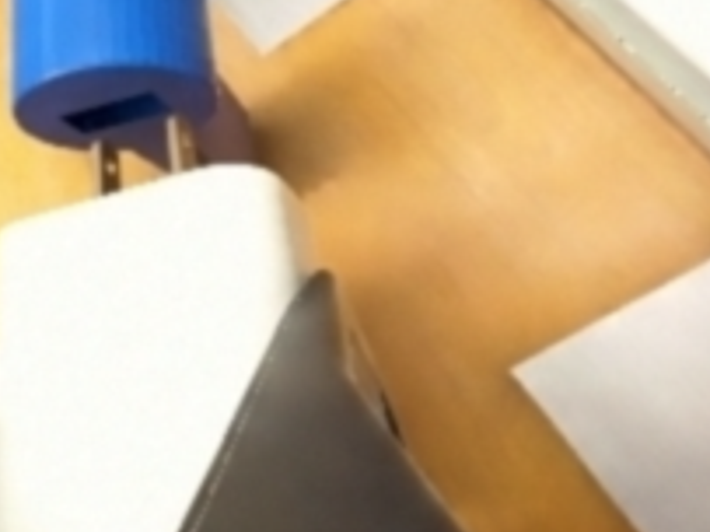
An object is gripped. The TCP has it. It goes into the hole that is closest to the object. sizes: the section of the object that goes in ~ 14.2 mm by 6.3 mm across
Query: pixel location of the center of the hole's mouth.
[115, 114]
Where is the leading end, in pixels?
[141, 131]
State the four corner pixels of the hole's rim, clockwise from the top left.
[57, 117], [151, 91], [173, 111], [83, 134]
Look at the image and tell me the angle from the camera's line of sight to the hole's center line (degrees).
65 degrees
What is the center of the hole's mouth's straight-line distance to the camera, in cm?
11.0 cm
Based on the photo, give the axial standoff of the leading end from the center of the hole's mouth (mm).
3.3 mm
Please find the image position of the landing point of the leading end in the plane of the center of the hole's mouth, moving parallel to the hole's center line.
[139, 111]
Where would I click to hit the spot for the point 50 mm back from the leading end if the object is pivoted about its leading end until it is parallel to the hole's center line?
[166, 494]
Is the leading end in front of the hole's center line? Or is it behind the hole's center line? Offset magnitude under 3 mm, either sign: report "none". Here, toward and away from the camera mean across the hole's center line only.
none
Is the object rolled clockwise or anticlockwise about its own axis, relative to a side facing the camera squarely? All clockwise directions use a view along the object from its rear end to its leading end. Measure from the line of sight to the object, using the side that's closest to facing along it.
anticlockwise
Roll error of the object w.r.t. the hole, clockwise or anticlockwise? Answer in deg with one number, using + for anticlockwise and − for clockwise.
2
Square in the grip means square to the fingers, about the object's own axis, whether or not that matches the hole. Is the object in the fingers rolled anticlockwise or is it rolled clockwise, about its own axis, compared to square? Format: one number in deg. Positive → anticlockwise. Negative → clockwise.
1
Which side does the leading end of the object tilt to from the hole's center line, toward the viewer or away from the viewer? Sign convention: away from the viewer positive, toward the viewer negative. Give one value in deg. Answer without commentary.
7
